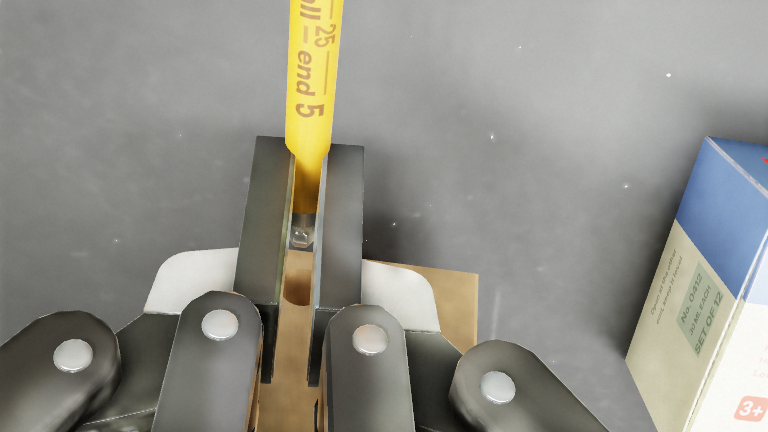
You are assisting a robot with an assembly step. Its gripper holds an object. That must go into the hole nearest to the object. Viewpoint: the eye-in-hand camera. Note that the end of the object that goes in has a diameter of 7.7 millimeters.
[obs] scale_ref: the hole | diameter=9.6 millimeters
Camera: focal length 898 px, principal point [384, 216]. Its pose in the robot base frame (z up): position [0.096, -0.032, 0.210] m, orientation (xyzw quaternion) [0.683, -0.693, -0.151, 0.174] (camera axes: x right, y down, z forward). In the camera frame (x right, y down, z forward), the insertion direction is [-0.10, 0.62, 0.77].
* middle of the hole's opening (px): [302, 286]
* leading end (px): [301, 240]
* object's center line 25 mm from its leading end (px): [307, 144]
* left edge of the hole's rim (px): [279, 286]
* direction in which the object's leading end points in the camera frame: [-0.11, 0.67, 0.74]
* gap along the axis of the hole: 21.4 mm
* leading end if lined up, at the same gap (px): [305, 224]
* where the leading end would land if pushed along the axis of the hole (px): [298, 302]

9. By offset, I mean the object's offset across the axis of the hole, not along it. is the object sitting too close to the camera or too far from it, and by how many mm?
too close to the camera, 3.9 mm

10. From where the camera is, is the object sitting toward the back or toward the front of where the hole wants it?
front

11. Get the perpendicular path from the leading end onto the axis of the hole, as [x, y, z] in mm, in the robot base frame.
[1.6, -0.8, -3.5]

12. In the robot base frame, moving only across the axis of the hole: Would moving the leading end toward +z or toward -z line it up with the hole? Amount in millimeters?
-z, 3.5 mm

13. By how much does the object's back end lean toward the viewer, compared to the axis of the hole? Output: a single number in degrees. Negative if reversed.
-3

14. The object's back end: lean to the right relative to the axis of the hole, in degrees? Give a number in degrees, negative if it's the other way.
+1

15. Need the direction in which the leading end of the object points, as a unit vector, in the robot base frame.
[-0.93, 0.10, -0.36]

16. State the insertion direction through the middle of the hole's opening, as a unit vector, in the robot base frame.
[-0.90, 0.09, -0.42]
